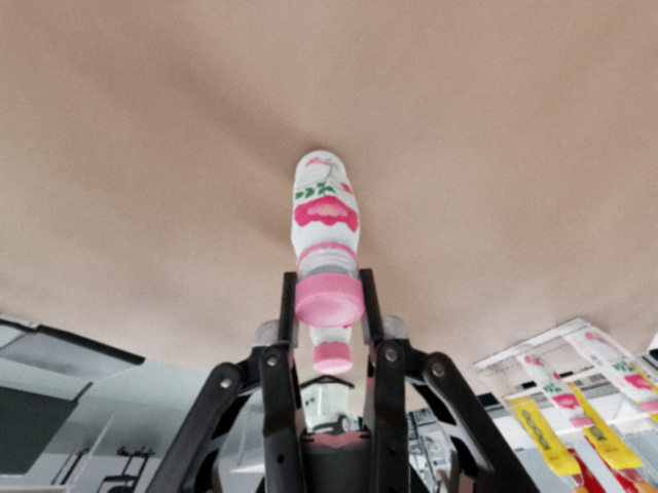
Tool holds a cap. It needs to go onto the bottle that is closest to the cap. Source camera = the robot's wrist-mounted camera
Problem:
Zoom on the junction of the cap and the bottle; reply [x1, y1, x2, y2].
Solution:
[290, 230, 400, 340]
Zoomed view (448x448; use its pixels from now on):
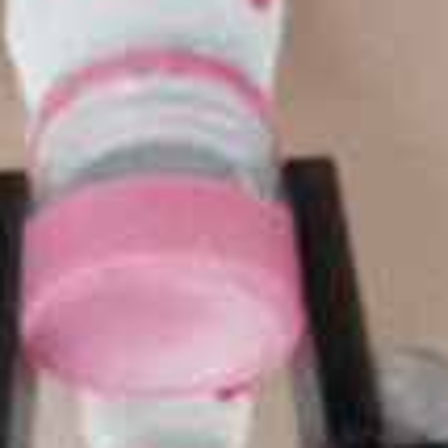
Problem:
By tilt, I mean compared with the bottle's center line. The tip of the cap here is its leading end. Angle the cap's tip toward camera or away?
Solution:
away
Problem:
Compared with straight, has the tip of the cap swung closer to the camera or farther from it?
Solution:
closer
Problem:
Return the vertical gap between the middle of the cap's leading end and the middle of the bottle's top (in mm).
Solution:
8.9 mm
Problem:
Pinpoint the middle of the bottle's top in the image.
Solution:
[158, 215]
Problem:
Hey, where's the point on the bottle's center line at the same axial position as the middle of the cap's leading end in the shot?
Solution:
[162, 262]
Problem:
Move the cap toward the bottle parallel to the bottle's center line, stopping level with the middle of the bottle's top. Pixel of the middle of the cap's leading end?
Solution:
[155, 213]
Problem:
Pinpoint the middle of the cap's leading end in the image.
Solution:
[158, 261]
